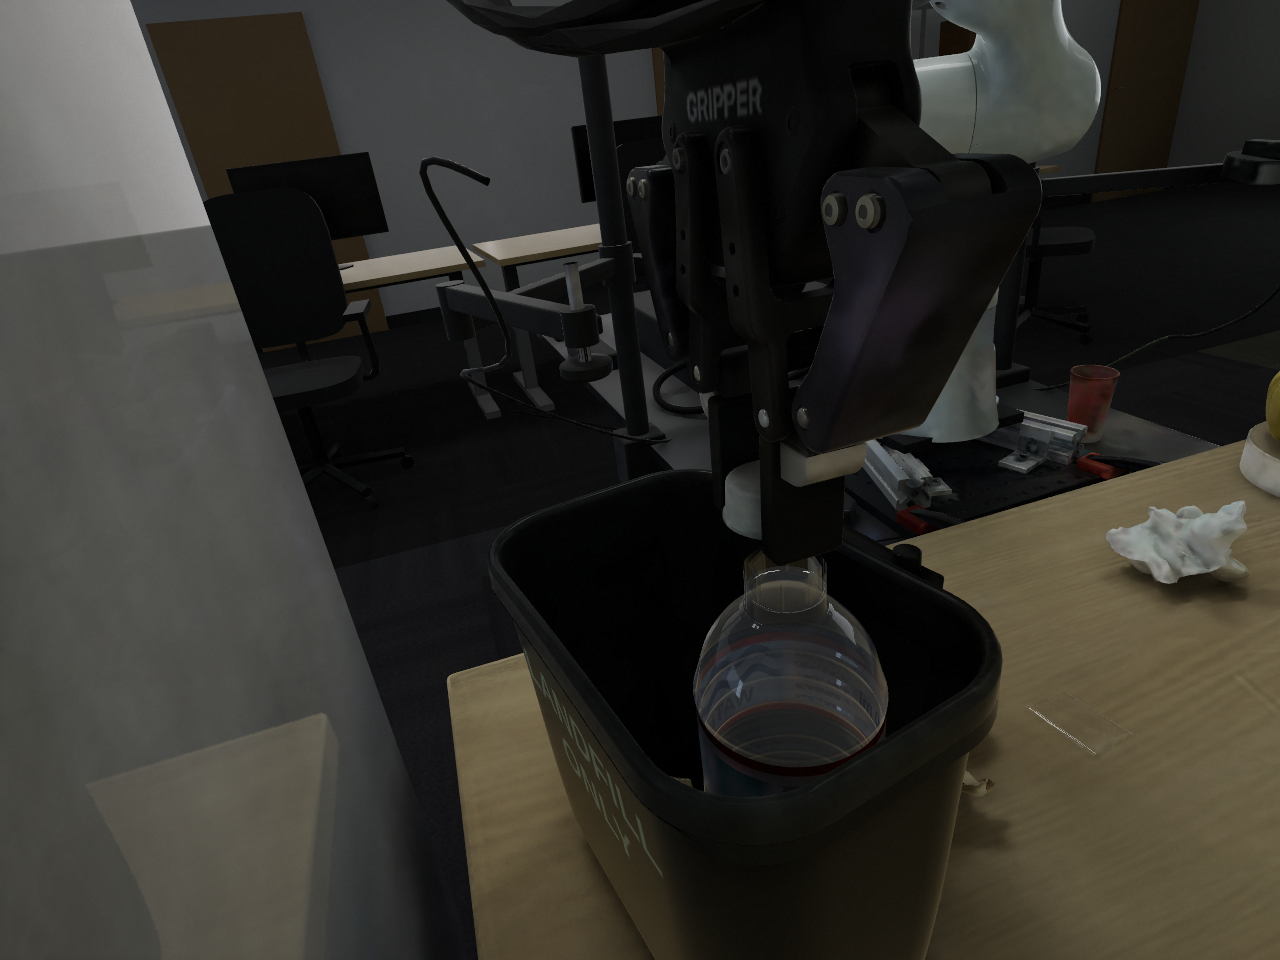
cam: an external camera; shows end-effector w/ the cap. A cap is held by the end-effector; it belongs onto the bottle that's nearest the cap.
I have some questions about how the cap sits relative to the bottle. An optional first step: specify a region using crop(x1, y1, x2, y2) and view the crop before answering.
crop(700, 480, 860, 640)
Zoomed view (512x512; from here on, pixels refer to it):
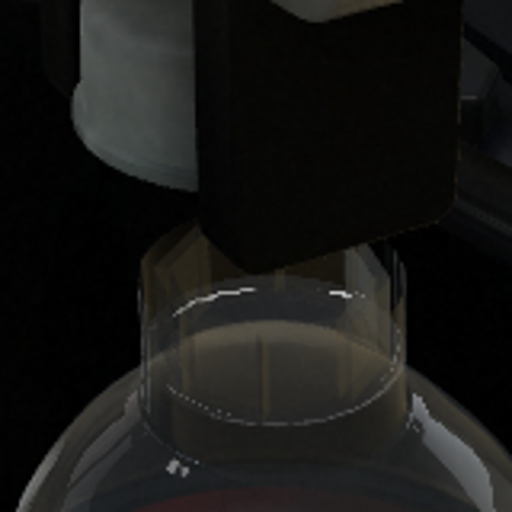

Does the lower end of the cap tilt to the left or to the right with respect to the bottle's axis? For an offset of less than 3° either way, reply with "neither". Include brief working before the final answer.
Lower end at [233, 112]
10 mm back along its center line: [231, 14]
If it were straight, that would be at [229, 14]
The difference has a component of 2.0 px to the right
At about 11.36 px/mm, that's 2.0 / 11.36 = 0.2 mm
Its top leans asin(0.2 / 10) = 1° that way, so its lower end points to the left
=> neither

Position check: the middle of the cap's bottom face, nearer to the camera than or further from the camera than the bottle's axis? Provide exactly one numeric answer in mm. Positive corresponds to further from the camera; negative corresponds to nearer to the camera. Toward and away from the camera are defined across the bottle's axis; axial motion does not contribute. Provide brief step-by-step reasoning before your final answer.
Lower end at [233, 112], bottle at [270, 272]
Gap along the axis ≈ 19.3 mm
Pushed straight on, it lands at [239, 288]
Its miss has a component of 15.7 px nearer to the camera
Scale that way ≈ 5.87 px/mm
Offset = 15.7 / 5.87 = 2.7 mm
=> -2.7
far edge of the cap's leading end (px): [231, 38]
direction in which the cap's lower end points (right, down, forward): [0.10, 0.89, 0.44]
